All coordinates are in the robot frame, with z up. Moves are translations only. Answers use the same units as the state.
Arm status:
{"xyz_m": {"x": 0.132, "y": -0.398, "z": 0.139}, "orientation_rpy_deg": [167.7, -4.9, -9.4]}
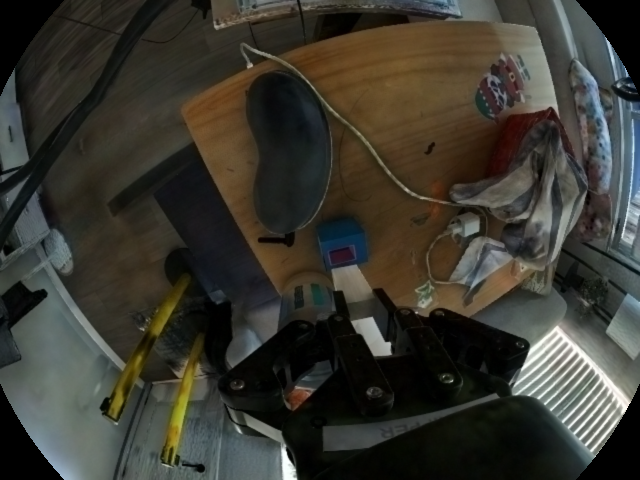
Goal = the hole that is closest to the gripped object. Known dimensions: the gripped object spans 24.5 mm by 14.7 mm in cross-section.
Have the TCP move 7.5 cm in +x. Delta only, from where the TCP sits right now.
{"x": 0.075, "y": 0.000, "z": 0.000}
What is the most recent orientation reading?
[167.7, -4.9, -9.4]
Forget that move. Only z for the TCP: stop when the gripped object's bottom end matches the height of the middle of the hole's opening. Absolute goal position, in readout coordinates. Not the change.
{"x": 0.132, "y": -0.398, "z": 0.112}
